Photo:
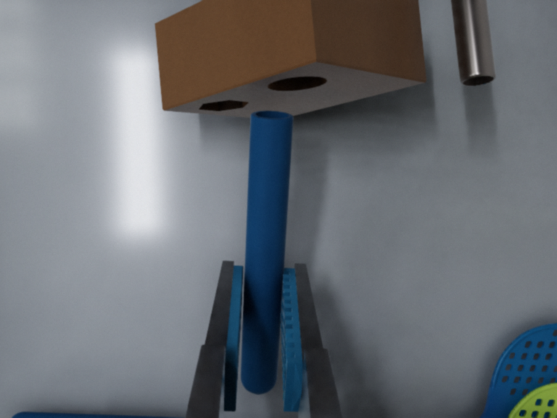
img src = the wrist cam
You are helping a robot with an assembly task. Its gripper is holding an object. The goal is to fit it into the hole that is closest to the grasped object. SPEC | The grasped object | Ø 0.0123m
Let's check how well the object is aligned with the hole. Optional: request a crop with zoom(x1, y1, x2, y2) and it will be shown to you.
zoom(170, 10, 390, 230)
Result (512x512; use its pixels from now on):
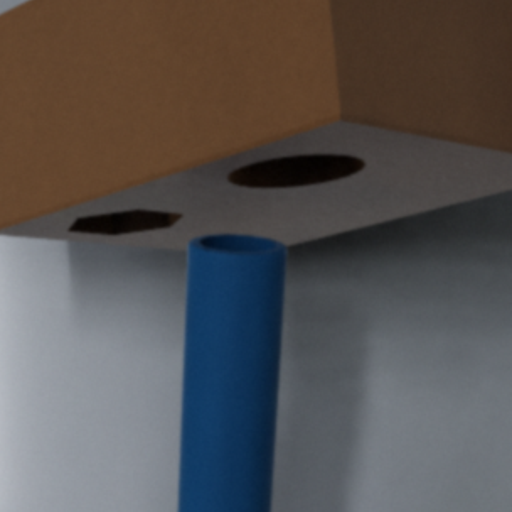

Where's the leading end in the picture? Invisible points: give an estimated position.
(237, 243)

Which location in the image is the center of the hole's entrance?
(296, 171)

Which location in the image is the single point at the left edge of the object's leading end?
(187, 240)

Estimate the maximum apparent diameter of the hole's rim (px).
138

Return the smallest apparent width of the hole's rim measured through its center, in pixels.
30

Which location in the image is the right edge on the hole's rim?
(365, 164)

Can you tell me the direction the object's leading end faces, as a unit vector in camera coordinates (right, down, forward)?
[0.05, -0.94, -0.35]

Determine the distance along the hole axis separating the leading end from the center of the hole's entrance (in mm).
7.6

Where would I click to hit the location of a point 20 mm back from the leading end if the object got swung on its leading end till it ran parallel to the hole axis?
(253, 405)

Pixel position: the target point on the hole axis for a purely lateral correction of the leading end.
(302, 233)

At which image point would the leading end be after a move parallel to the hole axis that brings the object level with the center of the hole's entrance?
(232, 182)

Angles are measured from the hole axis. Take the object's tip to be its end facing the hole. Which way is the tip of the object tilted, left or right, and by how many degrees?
Right, 9 degrees

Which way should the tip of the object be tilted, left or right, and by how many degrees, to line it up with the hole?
Left, 9 degrees

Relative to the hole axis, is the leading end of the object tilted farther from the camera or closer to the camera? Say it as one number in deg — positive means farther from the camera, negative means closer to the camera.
-22

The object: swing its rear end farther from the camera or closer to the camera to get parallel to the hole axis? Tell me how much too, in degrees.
22° closer

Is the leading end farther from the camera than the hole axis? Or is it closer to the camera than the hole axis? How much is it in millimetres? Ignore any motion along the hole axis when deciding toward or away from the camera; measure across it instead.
2.2 mm farther
